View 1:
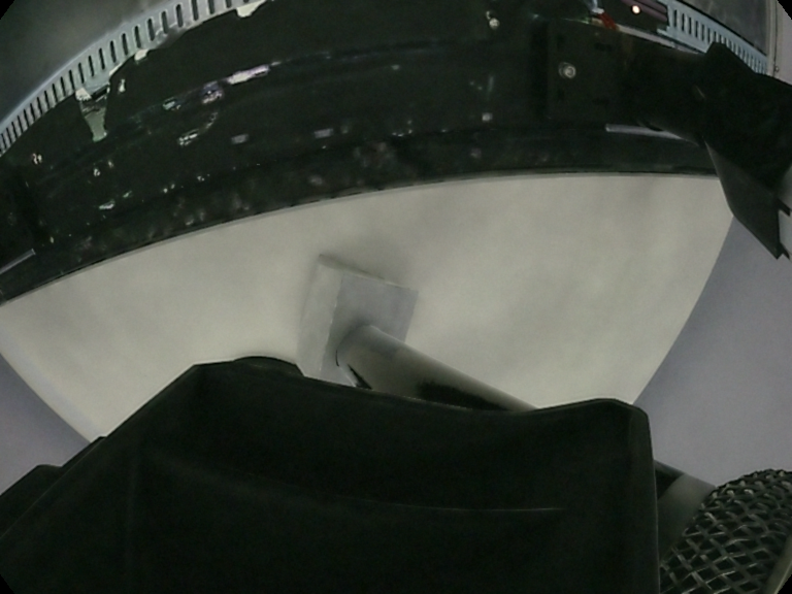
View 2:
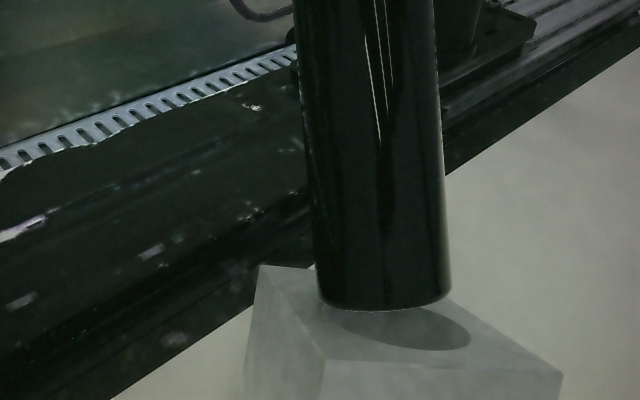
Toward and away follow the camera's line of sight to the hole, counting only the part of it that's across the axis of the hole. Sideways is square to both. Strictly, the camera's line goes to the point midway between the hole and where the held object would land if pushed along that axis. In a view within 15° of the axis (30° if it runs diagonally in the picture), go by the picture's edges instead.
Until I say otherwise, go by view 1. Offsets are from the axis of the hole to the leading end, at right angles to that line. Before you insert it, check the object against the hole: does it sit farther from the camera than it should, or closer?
Closer
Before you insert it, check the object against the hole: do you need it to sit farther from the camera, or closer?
Farther
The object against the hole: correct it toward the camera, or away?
away
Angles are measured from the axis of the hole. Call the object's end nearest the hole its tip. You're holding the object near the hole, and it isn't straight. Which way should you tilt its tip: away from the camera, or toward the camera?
toward
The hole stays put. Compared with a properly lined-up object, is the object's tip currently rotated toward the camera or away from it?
The tip is rotated 15° away from the camera.
